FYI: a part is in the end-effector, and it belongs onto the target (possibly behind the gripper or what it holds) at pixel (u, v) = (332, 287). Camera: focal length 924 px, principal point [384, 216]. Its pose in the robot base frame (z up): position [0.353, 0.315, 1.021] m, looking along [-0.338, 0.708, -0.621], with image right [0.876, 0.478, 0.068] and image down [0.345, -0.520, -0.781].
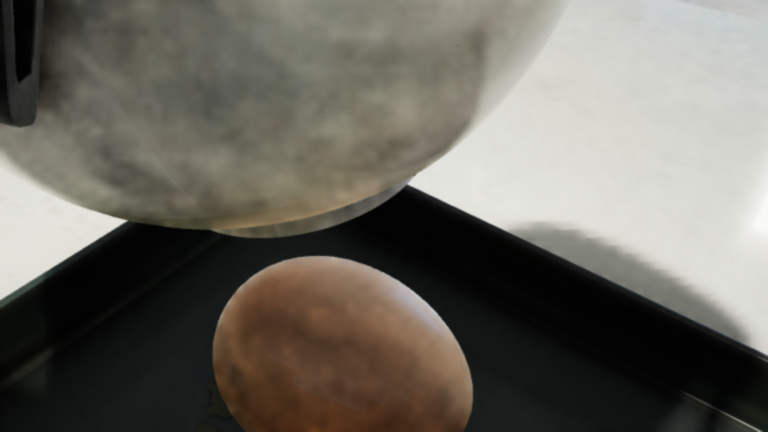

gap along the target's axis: 29.8 mm
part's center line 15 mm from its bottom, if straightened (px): [303, 83]
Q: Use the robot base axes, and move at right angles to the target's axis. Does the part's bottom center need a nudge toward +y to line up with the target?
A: yes
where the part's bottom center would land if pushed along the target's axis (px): [300, 283]
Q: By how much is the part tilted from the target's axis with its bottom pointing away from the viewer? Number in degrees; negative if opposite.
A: -3
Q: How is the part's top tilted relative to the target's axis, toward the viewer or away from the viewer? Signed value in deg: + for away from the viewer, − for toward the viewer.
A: 3
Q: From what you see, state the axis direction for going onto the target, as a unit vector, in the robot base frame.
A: [0.00, 0.00, -1.00]
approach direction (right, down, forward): [-0.07, 0.78, 0.62]
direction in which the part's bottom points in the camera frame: [0.17, 0.80, 0.58]
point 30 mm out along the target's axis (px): [338, 162]
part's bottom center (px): [302, 158]
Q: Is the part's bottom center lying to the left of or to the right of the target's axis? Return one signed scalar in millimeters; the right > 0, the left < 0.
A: -6.4
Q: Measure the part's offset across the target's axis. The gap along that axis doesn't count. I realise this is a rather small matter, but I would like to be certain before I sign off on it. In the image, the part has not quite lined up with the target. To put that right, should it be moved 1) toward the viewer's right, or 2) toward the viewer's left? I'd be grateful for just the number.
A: 1
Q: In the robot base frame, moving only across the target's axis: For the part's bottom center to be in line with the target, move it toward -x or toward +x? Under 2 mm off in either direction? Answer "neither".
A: +x
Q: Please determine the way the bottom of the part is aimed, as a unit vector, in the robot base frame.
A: [0.23, 0.08, -0.97]
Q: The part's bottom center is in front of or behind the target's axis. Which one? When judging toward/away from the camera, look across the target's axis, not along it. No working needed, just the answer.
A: behind
